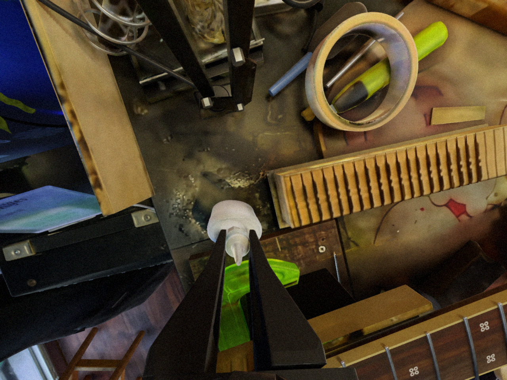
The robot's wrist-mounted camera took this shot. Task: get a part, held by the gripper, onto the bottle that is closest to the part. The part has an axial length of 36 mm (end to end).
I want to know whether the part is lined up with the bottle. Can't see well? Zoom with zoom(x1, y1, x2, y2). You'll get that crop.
zoom(190, 180, 290, 280)
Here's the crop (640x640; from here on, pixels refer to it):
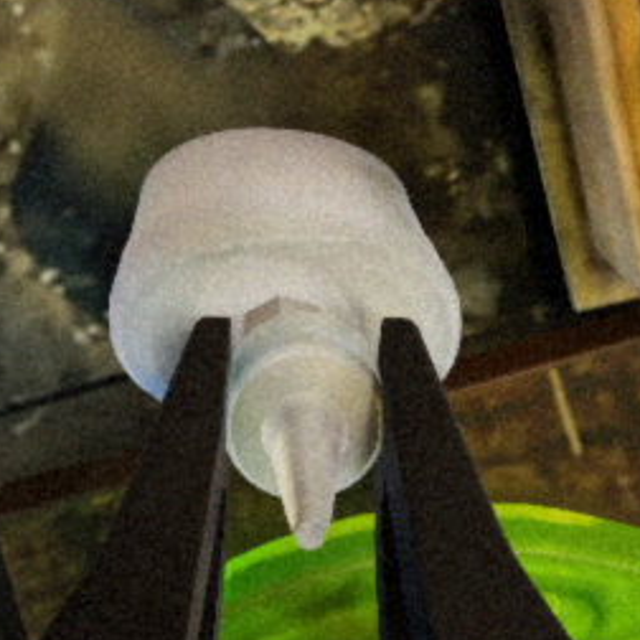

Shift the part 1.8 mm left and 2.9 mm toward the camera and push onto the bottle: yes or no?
No. That move goes the wrong way. Shift the part 1.8 mm left and 2.9 mm away from the camera. Then slide it straight on.

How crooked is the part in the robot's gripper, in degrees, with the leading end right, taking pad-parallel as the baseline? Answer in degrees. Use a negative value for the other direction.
0
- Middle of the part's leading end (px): (303, 387)
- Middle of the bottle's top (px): (285, 366)
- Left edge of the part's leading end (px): (224, 393)
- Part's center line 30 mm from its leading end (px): (309, 507)
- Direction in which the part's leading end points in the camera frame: [-0.09, -0.12, 0.99]
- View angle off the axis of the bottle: 19°
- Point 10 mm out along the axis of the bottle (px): (287, 397)
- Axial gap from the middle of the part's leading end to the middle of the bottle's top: 15.1 mm
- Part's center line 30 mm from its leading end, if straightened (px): (313, 511)
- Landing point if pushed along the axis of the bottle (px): (299, 341)
